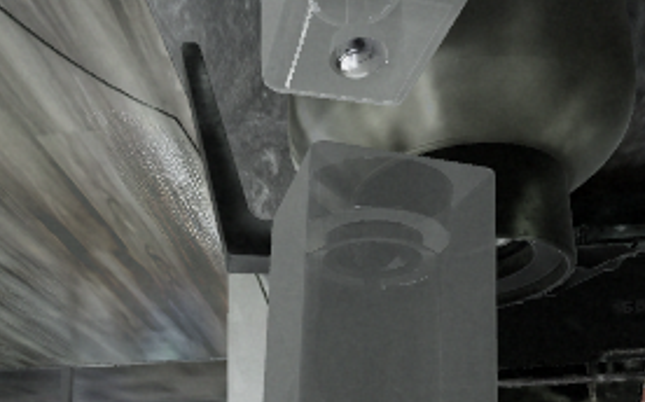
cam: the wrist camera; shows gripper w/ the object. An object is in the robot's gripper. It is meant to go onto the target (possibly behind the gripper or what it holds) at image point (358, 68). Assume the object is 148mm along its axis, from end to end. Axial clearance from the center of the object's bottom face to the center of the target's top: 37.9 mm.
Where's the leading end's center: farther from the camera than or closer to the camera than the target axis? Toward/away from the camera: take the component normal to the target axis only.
Farther
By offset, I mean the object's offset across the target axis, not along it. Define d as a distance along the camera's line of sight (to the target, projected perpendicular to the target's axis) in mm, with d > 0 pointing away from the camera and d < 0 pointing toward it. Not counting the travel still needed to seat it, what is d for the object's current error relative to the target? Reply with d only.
2.8
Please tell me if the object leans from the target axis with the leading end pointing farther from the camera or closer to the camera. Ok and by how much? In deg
1° closer
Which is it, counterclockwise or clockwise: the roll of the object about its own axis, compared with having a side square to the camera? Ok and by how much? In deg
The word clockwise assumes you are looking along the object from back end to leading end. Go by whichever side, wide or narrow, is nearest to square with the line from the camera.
20° clockwise
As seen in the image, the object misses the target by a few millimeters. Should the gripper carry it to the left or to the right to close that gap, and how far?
To the left, 2.5 mm
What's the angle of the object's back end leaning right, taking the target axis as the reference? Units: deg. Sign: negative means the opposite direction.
-4
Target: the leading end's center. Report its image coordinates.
(374, 196)
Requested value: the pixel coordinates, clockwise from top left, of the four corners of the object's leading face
(313, 135), (500, 167), (419, 241), (270, 220)
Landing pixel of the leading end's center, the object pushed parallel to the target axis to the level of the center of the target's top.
(368, 73)
